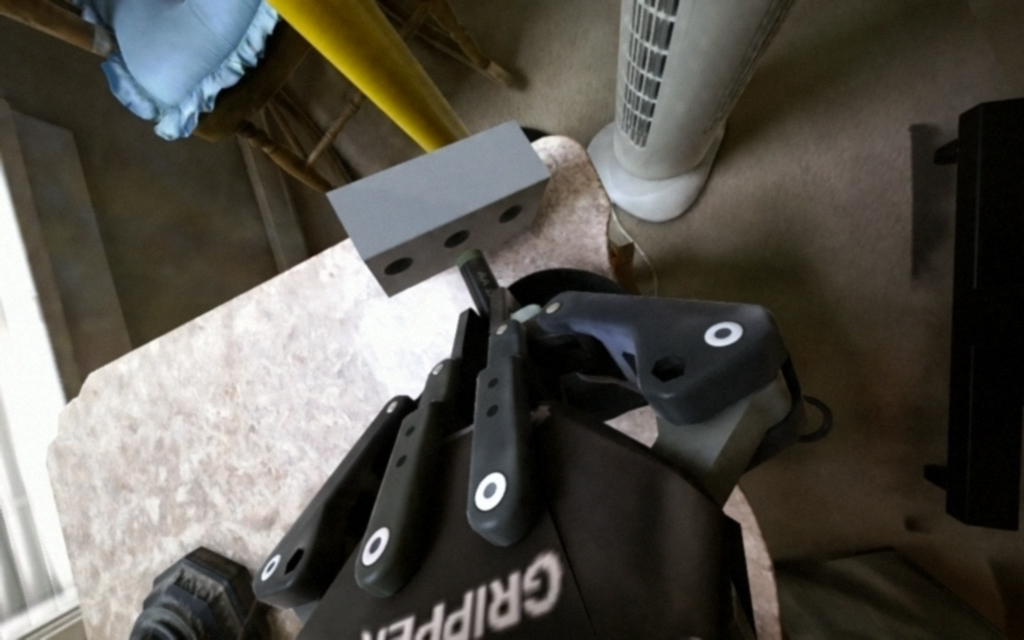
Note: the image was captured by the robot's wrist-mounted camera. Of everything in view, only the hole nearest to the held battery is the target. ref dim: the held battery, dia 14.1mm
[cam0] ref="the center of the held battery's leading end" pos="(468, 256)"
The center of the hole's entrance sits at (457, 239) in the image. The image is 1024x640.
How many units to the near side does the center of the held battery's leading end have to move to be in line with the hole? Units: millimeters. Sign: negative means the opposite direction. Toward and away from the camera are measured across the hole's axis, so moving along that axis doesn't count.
-8.1
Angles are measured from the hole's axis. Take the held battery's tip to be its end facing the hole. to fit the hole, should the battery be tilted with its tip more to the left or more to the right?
left
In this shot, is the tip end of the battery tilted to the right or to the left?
It's tilted to the right.
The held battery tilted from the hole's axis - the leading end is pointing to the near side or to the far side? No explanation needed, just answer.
Far side
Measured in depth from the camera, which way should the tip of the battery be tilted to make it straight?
Toward the camera
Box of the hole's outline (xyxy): [444, 229, 470, 248]
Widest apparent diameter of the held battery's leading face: 28 px
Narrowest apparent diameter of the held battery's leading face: 16 px
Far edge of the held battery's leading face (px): (472, 263)
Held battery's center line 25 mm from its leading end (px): (488, 297)
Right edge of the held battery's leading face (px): (481, 250)
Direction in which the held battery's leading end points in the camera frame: [-0.41, -0.84, 0.37]
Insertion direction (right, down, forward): [-0.51, -0.85, 0.13]
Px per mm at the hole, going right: 1.9
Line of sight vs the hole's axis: 66.9 degrees
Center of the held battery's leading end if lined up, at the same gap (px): (470, 261)
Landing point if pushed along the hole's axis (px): (454, 232)
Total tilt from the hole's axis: 15.1 degrees
